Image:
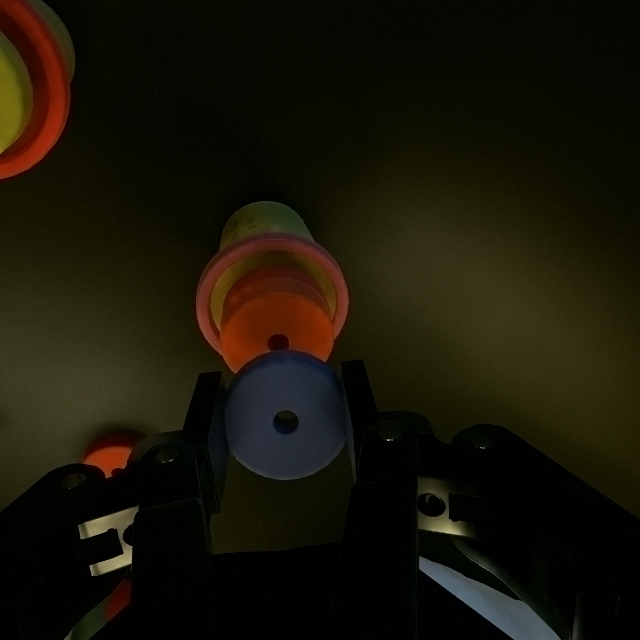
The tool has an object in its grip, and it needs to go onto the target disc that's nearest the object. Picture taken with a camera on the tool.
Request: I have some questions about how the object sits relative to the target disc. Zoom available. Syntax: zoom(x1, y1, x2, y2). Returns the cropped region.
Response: zoom(140, 220, 450, 530)
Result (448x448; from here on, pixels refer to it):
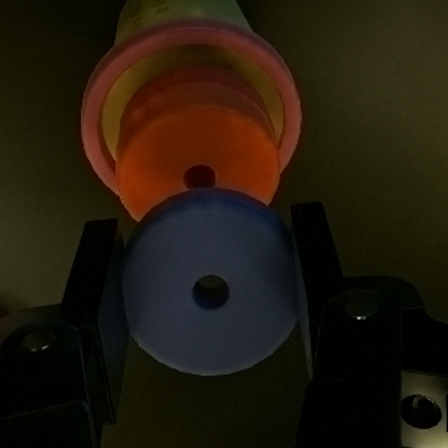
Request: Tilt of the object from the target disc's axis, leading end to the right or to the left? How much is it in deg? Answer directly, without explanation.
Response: right, 4 degrees
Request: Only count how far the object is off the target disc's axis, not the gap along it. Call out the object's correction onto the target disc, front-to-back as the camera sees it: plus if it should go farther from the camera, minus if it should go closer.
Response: -9 mm
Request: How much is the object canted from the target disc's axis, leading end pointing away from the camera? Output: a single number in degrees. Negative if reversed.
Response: 19
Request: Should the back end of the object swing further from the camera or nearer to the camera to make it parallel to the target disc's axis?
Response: further
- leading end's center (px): [211, 271]
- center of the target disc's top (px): [200, 179]
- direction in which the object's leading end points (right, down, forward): [-0.05, -0.23, 0.97]
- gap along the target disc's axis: 21 mm
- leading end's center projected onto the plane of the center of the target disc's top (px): [202, 210]
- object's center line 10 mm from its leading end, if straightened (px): [216, 304]
